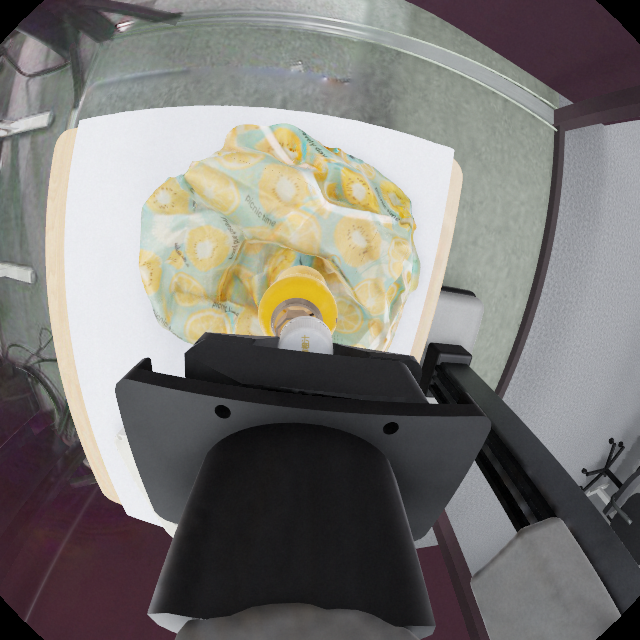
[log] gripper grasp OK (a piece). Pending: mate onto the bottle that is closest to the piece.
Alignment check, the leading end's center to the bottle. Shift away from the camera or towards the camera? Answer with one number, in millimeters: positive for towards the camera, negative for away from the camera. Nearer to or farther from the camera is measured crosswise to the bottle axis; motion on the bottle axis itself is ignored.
-0.7
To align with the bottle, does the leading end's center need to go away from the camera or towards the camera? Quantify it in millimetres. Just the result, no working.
away, 0.7 mm
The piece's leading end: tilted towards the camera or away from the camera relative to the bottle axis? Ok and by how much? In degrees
towards, 1.3°
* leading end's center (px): (305,340)
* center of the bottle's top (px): (295,336)
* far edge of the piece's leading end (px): (303,363)
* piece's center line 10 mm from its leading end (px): (305,347)
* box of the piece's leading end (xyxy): [279, 315, 332, 363]
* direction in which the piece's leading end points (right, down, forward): [-0.03, -0.34, 0.94]
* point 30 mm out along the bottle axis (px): (292,357)
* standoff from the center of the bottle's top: 7.3 mm
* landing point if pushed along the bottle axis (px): (305,336)
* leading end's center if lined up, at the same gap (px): (294,340)
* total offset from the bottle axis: 6.6 mm
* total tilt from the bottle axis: 1.3°
